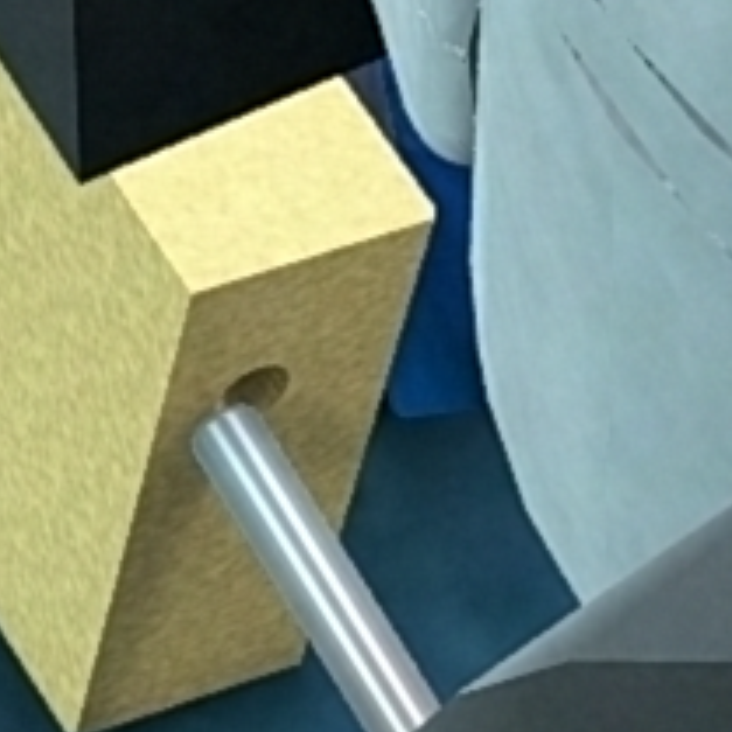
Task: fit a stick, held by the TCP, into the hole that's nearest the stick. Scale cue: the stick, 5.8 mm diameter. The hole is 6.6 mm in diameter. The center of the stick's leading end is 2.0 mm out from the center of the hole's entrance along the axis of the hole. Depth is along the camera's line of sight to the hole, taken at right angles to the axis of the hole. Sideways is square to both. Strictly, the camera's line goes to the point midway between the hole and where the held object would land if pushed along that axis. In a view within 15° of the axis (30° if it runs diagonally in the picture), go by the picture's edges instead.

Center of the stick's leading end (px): [220, 423]
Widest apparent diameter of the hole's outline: 85 px
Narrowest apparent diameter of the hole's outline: 42 px
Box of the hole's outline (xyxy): [214, 365, 289, 424]
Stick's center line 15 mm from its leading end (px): [312, 571]
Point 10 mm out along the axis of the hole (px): [314, 488]
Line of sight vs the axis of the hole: 60°
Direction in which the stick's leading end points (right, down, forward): [-0.43, -0.76, 0.50]
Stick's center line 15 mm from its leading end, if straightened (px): [315, 565]
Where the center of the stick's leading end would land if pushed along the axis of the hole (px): [208, 405]

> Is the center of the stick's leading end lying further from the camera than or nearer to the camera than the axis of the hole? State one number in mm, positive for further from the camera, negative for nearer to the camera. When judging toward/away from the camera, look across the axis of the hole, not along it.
-2.4

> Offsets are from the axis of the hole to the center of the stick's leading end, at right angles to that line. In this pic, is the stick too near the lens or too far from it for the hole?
Too near

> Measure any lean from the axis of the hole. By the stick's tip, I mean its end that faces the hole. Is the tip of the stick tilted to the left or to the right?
The tip is tilted to the right.

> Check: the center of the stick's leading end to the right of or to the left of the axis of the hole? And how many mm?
3.2 mm left

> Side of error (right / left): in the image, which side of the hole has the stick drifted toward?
Left
